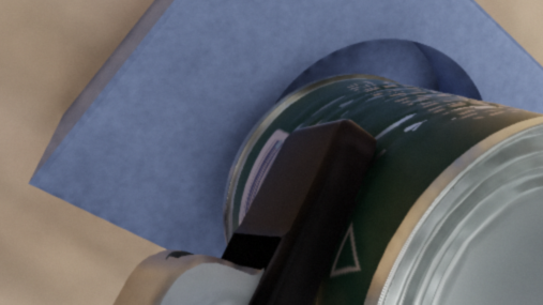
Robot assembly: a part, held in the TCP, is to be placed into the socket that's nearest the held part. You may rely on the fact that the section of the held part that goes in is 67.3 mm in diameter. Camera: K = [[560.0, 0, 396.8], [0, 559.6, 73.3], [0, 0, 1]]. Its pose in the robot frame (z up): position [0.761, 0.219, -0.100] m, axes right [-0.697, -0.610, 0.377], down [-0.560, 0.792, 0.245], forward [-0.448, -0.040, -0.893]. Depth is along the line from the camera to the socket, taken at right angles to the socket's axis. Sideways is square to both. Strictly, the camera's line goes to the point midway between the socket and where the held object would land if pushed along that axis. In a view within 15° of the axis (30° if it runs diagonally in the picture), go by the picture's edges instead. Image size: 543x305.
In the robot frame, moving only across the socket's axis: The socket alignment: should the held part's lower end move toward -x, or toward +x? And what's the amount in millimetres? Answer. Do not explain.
-x, 6.1 mm
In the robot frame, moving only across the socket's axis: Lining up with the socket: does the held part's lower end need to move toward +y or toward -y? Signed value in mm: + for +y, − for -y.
-11.7
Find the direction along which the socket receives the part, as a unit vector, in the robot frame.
[0.00, 0.00, -1.00]
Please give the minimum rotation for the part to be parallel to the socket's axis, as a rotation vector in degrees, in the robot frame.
[-11, 1, 0]
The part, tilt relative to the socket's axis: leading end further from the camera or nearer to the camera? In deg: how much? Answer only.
Further, 2 deg
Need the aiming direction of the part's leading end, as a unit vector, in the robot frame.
[0.01, 0.20, -0.98]
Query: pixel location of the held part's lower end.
(348, 196)
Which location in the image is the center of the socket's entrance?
(380, 161)
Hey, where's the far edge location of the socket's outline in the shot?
(440, 240)
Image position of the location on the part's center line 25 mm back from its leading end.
(394, 226)
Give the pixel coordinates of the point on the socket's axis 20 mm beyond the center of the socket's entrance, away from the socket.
(408, 191)
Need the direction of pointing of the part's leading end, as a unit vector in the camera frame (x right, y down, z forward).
[-0.50, -0.09, 0.86]
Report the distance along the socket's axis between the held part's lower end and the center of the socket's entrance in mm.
7.9 mm
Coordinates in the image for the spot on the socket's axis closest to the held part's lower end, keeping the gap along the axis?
(390, 172)
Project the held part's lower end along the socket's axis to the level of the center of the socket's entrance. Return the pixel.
(340, 184)
